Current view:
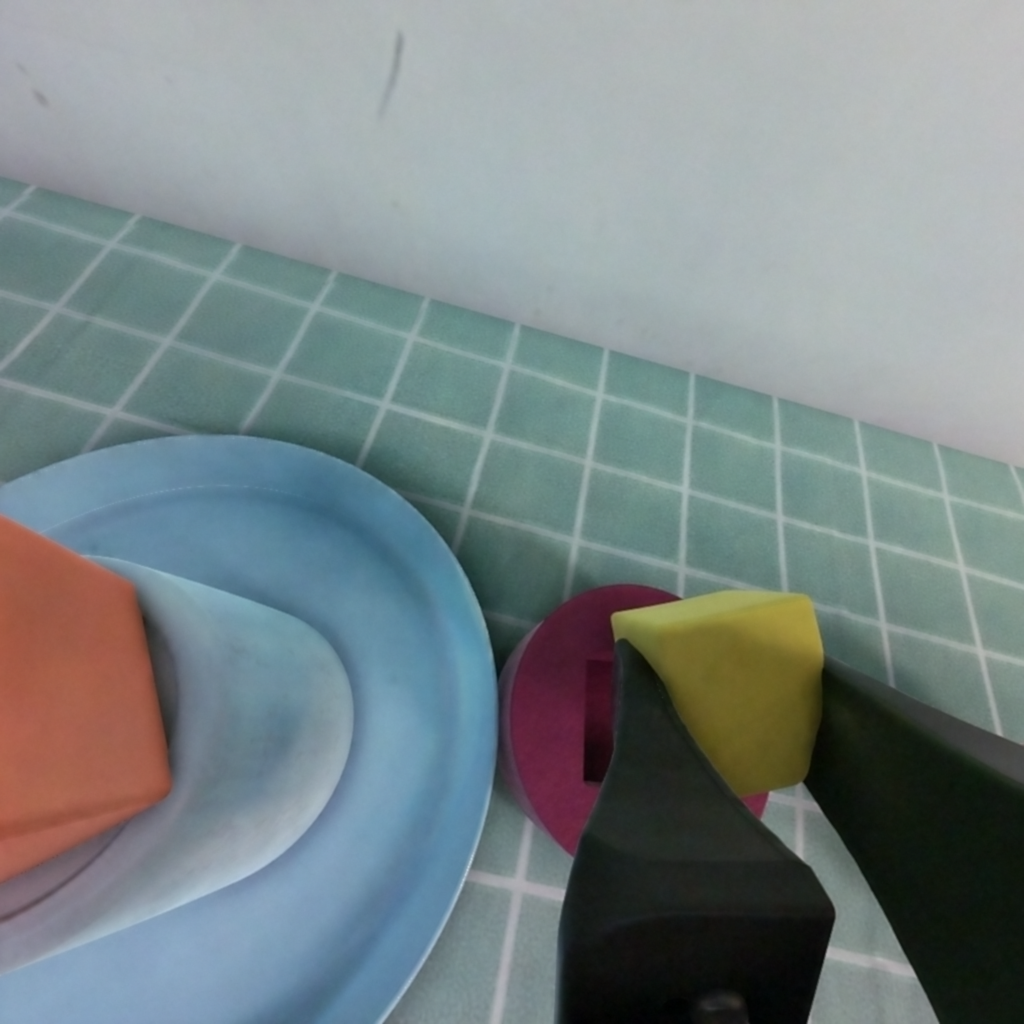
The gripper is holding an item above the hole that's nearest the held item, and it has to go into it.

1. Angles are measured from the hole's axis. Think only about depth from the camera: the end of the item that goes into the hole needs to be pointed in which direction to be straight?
Toward the camera
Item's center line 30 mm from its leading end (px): (747, 691)
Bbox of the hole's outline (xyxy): [583, 645, 712, 798]
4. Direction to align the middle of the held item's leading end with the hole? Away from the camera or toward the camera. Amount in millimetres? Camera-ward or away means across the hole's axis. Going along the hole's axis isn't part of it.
Toward, 5 mm
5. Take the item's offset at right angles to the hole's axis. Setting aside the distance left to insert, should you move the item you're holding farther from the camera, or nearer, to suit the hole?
Nearer
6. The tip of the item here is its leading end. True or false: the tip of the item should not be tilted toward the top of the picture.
True
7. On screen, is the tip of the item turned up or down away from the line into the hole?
up
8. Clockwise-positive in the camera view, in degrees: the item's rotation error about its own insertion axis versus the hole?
-16°
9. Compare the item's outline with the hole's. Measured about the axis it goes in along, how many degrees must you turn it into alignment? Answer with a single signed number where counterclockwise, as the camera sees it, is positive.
-16 degrees
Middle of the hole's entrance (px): (646, 718)
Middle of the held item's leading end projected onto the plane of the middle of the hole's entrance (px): (653, 672)
